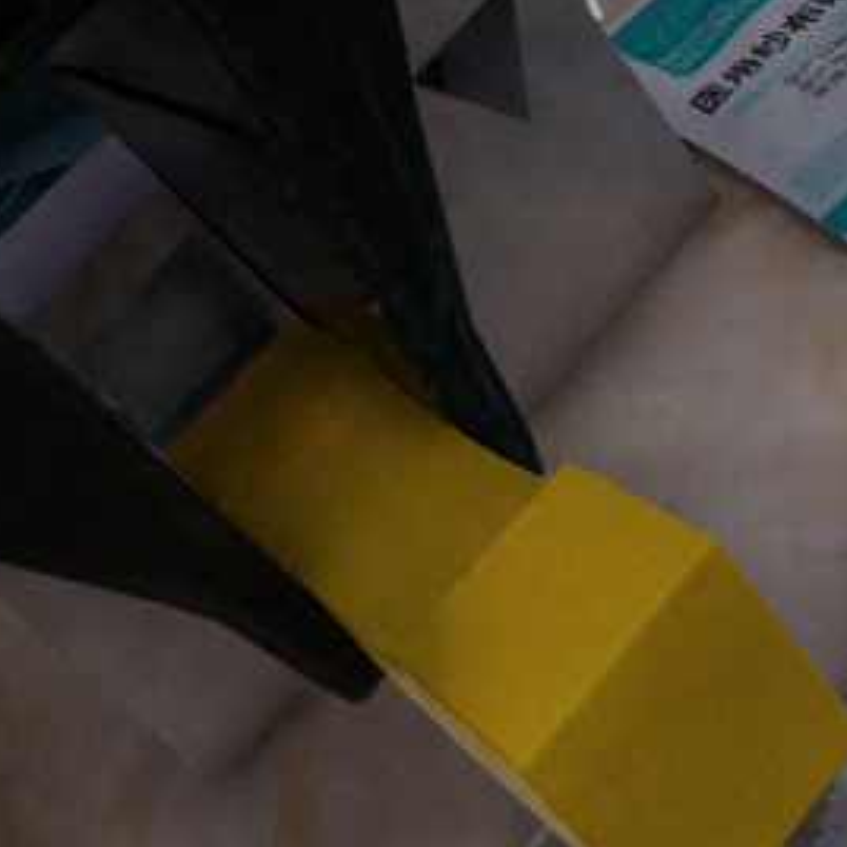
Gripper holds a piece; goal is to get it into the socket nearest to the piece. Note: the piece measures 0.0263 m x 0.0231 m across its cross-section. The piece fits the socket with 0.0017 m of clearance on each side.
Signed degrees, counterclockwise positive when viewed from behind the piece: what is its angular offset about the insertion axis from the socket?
-2
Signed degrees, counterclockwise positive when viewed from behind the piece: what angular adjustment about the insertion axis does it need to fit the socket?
+2
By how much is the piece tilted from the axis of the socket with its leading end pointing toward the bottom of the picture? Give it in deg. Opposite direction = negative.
1
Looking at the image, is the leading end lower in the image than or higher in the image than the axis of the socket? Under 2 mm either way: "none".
lower
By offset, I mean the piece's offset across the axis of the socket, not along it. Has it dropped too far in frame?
Yes
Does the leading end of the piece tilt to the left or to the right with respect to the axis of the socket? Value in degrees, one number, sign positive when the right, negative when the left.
1
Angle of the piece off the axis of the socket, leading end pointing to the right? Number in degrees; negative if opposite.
1
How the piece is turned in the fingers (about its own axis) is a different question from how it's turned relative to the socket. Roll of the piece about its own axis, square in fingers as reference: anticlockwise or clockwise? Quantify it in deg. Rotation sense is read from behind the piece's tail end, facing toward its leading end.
clockwise, 1°
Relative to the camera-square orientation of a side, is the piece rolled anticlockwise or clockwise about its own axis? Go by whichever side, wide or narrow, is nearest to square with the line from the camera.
clockwise
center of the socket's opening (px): [204, 357]
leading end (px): [290, 451]
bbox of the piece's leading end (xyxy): [160, 315, 410, 584]
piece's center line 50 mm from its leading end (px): [513, 613]
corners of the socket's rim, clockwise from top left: [203, 217], [329, 356], [204, 492], [67, 357]
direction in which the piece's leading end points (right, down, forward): [-0.39, -0.11, 0.91]
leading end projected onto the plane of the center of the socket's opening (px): [217, 396]
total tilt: 2°
